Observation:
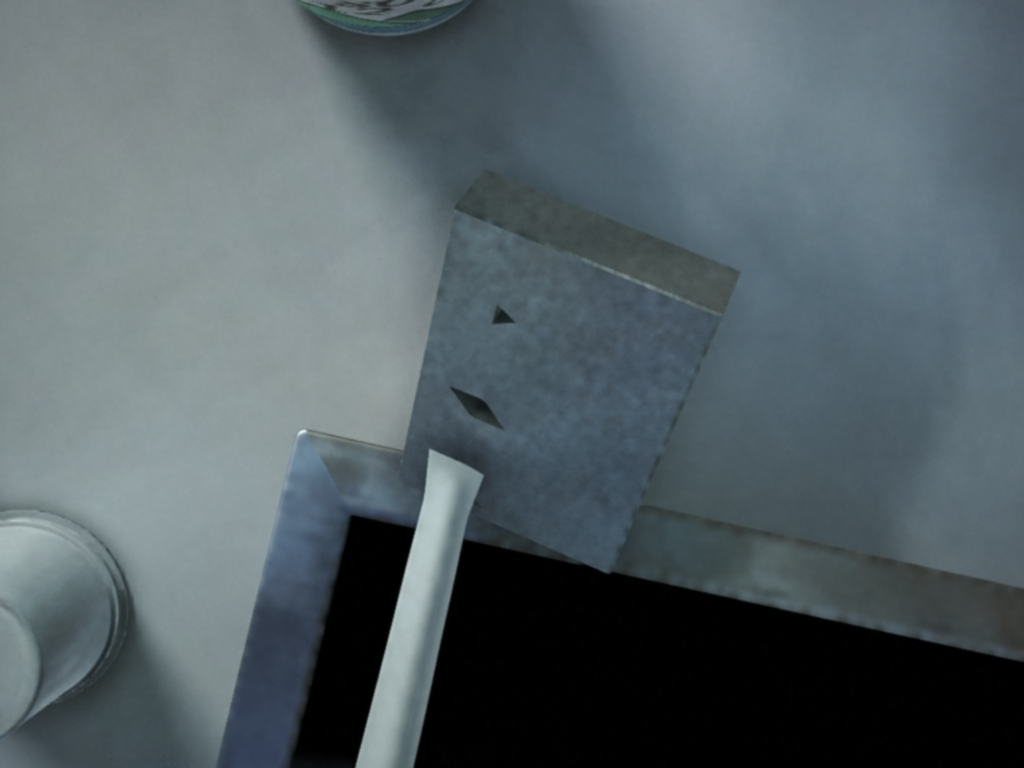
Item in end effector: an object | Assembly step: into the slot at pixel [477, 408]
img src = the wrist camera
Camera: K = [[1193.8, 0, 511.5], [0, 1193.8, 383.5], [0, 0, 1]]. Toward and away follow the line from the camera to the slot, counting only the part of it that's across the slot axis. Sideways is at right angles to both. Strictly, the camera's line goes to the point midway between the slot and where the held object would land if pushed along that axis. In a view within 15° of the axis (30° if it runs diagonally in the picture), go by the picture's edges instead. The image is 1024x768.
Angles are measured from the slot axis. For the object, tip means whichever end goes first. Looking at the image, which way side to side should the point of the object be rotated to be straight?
Right

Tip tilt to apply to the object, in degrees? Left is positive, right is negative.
-14°

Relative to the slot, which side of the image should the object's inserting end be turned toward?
Right

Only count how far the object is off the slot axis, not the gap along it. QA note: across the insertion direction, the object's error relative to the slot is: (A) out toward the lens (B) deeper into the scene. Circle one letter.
B

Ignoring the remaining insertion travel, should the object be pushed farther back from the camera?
No.
